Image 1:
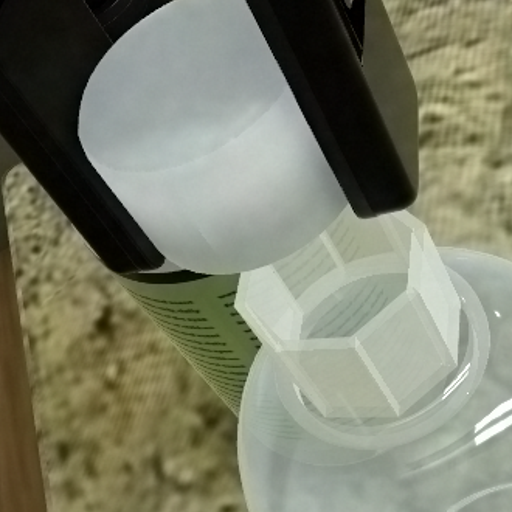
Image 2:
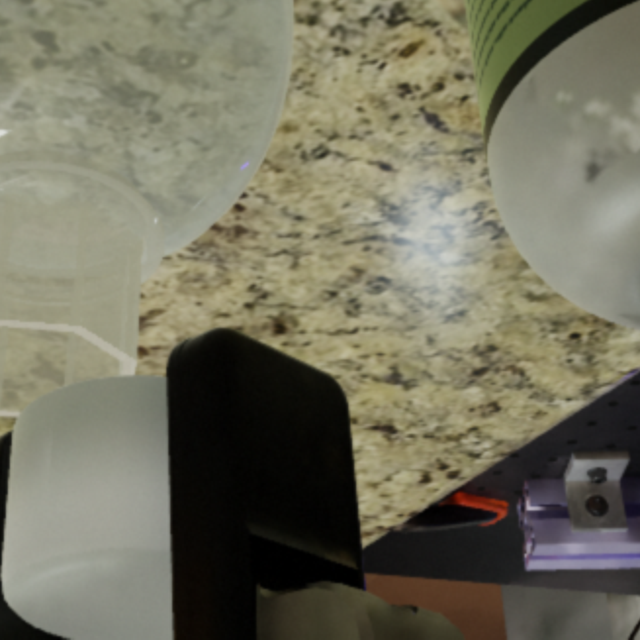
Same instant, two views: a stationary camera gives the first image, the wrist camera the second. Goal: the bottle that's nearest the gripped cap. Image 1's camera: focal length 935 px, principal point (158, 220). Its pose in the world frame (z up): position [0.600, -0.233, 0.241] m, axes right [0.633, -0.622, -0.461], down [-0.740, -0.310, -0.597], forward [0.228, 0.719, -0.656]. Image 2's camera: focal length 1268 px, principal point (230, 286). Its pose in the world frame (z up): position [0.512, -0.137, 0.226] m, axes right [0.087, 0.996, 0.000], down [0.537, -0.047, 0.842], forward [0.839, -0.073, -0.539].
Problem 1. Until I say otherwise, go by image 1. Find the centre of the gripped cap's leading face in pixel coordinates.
(252, 176)
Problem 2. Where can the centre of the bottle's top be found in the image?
(327, 266)
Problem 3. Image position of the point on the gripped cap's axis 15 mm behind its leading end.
(197, 91)
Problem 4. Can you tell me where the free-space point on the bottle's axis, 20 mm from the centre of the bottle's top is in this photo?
(259, 155)
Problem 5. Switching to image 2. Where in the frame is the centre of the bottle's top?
(32, 373)
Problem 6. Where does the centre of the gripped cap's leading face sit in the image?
(147, 438)
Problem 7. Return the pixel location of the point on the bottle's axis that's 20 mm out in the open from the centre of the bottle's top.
(15, 546)
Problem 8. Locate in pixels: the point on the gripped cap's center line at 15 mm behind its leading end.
(141, 570)
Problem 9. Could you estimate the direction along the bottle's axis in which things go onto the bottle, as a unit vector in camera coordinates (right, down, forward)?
[0.00, -0.84, 0.54]
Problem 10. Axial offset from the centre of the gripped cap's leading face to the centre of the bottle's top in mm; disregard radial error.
6.5 mm
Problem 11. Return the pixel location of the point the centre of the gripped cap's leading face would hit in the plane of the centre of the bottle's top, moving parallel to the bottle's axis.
(149, 386)
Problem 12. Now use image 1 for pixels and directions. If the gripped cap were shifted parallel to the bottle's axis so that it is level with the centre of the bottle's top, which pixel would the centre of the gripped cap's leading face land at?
(272, 208)
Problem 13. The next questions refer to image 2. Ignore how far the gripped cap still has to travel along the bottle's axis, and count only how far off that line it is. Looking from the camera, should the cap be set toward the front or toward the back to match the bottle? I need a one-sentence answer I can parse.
It should be set toward the front.
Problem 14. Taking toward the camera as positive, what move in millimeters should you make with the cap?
1.4 mm
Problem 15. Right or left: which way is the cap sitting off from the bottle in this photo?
right
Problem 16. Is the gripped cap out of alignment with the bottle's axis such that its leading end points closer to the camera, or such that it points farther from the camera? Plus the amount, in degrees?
0°
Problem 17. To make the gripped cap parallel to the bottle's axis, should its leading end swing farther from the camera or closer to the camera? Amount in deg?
0°
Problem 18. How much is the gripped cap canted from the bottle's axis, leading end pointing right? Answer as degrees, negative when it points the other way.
0
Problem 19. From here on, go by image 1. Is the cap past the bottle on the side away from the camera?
Yes
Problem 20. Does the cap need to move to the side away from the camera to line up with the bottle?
No
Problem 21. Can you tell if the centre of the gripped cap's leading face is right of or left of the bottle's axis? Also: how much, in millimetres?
left, 1.9 mm
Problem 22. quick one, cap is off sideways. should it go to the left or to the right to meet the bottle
to the right
